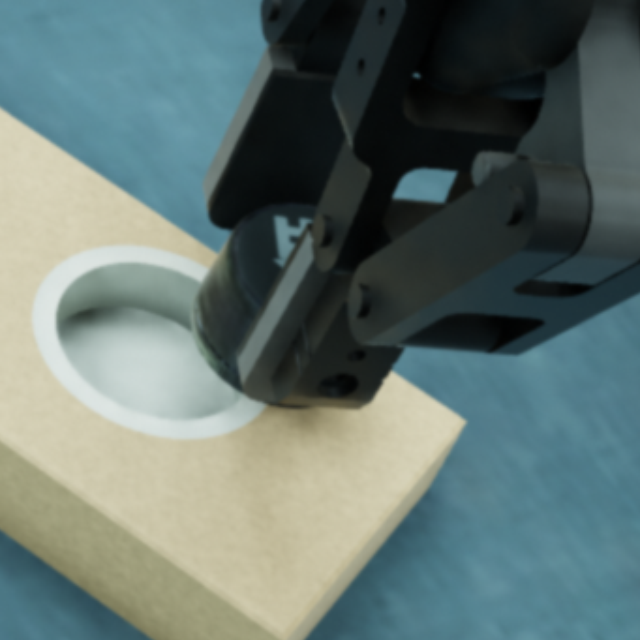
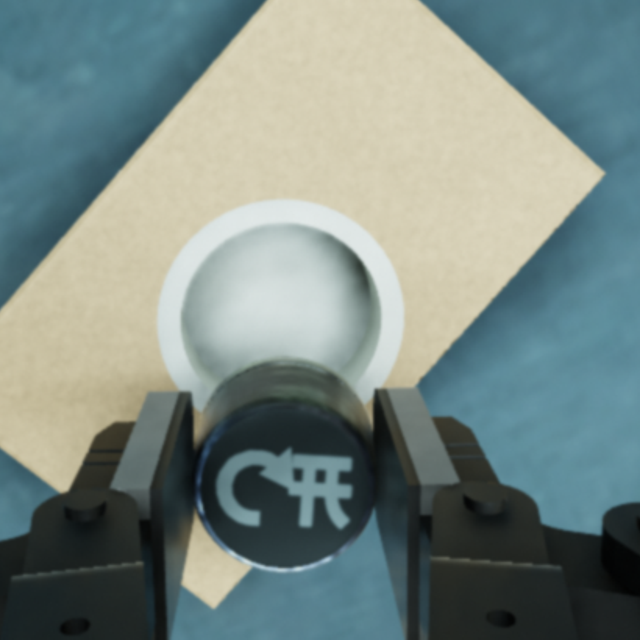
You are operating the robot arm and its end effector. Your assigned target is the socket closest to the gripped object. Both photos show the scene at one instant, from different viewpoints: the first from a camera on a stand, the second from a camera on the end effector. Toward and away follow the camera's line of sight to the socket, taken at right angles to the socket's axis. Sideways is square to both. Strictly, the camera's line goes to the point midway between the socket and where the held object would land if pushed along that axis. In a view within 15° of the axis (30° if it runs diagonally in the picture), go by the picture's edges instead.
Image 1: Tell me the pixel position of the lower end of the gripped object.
[275, 336]
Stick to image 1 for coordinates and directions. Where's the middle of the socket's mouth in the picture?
[156, 339]
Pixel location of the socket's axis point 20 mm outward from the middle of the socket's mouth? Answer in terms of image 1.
[191, 259]
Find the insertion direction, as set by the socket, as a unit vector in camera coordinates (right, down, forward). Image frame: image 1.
[-0.24, 0.66, 0.71]
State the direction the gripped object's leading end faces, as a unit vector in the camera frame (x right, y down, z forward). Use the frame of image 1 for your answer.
[-0.25, 0.60, 0.76]
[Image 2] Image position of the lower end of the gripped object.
[284, 439]
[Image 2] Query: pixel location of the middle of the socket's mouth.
[281, 321]
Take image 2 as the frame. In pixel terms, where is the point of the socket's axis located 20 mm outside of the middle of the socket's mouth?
[291, 358]
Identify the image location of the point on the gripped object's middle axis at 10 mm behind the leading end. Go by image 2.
[284, 464]
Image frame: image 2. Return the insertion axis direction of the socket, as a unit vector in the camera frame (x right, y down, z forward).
[-0.08, -0.15, 0.99]
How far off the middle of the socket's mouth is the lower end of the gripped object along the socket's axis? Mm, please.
2.9 mm
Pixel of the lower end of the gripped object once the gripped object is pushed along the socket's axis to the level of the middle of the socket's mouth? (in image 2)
[283, 433]
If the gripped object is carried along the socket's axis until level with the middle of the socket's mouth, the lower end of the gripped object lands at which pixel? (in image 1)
[270, 347]
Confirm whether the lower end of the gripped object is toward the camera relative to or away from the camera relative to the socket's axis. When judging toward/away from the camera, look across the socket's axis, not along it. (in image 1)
away
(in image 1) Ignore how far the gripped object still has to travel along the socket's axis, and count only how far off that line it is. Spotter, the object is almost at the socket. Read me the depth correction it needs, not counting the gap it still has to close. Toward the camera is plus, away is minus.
+9.6 mm
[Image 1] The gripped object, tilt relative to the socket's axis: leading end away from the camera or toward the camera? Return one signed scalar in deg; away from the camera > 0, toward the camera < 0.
4
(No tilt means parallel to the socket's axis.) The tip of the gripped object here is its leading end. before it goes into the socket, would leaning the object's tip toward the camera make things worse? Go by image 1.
no
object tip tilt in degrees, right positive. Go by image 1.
-2
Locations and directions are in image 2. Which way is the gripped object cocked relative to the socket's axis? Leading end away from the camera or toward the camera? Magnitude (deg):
away, 1°
